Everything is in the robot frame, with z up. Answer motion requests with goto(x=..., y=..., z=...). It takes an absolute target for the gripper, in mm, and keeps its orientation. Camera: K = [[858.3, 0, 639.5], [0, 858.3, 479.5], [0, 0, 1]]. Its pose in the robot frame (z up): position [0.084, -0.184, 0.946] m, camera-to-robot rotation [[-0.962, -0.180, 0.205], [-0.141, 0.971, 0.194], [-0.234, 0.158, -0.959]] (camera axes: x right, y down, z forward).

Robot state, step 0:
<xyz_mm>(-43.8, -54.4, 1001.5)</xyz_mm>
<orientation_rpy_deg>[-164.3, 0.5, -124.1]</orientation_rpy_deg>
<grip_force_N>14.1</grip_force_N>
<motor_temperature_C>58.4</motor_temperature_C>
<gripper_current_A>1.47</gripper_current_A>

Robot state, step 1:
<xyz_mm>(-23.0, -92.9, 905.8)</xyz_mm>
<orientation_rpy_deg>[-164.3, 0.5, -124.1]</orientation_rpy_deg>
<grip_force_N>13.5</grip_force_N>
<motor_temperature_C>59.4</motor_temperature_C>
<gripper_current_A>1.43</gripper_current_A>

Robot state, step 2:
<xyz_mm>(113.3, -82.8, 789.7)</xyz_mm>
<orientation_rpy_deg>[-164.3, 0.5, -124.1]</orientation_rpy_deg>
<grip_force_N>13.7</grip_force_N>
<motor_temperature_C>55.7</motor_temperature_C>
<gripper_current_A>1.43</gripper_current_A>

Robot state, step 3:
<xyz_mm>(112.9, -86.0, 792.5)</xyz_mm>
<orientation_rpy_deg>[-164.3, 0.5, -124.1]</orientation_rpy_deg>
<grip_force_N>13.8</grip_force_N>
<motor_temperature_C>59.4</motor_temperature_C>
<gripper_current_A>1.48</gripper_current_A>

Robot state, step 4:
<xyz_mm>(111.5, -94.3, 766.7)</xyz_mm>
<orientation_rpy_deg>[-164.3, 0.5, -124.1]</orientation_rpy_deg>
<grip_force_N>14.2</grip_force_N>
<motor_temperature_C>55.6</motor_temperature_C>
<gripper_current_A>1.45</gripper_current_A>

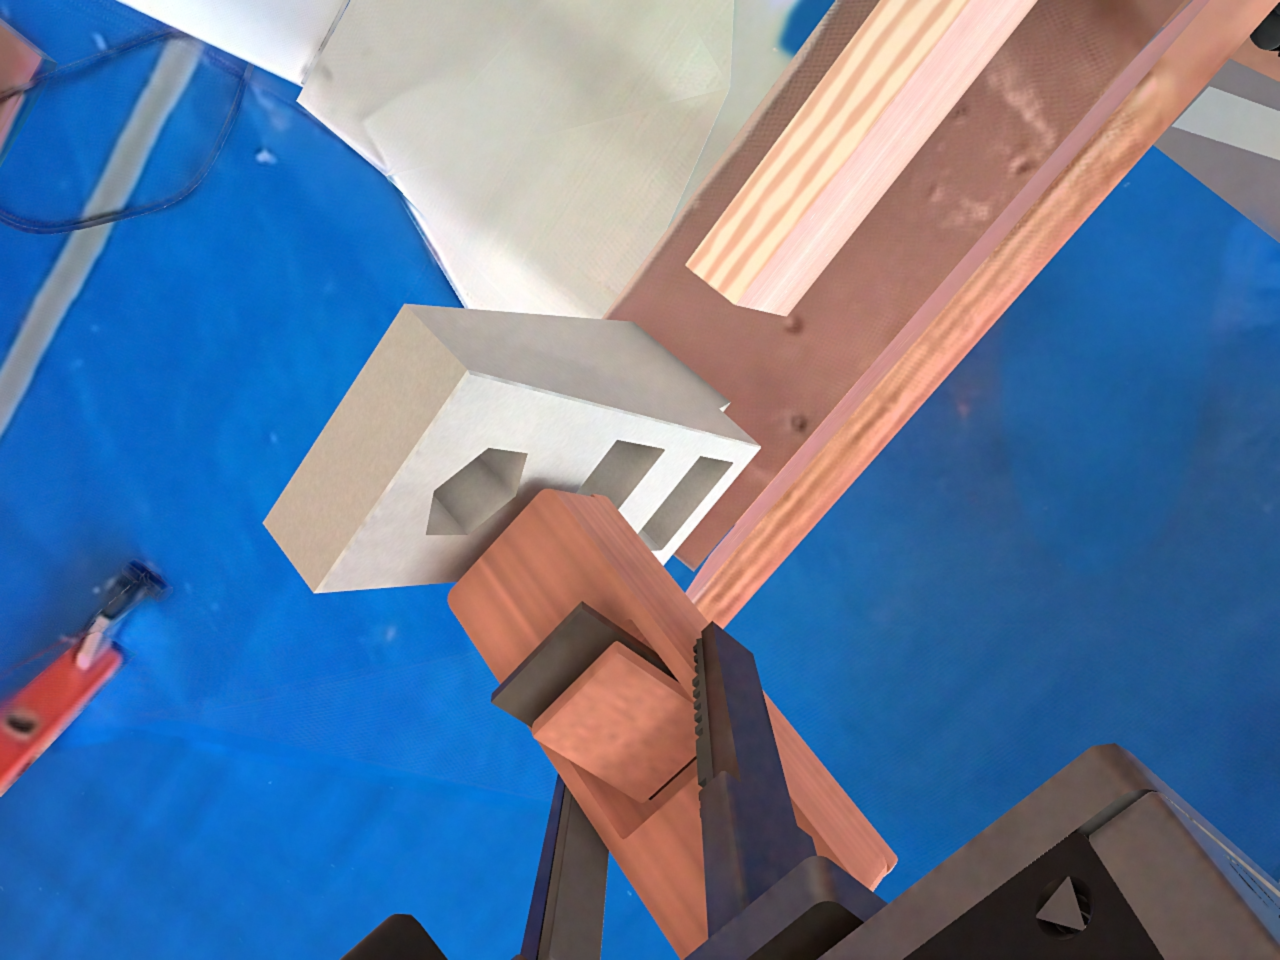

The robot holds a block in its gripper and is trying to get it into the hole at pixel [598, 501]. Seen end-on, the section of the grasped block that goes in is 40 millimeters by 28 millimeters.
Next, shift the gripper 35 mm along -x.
goto(x=76.5, y=-94.3, z=766.7)
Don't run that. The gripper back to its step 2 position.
goto(x=113.3, y=-82.8, z=789.7)
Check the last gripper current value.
1.45 A
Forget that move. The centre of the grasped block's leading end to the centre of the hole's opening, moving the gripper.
goto(x=101.7, y=-102.5, z=740.1)
